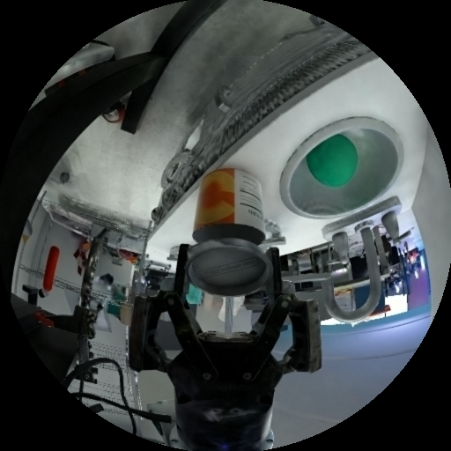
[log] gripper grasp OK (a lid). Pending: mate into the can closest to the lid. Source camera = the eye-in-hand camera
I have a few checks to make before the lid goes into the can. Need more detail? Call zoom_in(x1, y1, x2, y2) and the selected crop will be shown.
zoom_in(140, 160, 310, 330)
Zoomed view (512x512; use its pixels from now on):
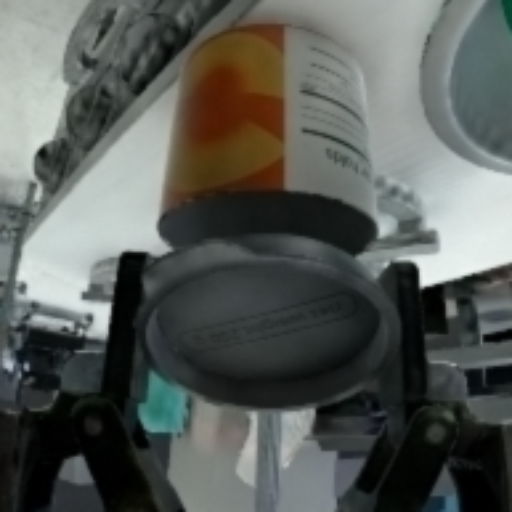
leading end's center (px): [267, 321]
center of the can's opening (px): [267, 237]
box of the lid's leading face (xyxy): [151, 233, 385, 381]
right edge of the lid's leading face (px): [383, 321]
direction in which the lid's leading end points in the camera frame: [0.03, -0.59, 0.80]
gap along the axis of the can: 26.4 mm
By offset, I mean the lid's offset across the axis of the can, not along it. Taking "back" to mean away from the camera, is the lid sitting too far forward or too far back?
too far forward
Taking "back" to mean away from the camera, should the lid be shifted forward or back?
back
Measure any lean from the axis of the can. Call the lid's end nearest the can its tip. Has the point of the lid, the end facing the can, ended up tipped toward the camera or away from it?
Away from it
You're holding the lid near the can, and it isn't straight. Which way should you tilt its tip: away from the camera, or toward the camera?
toward
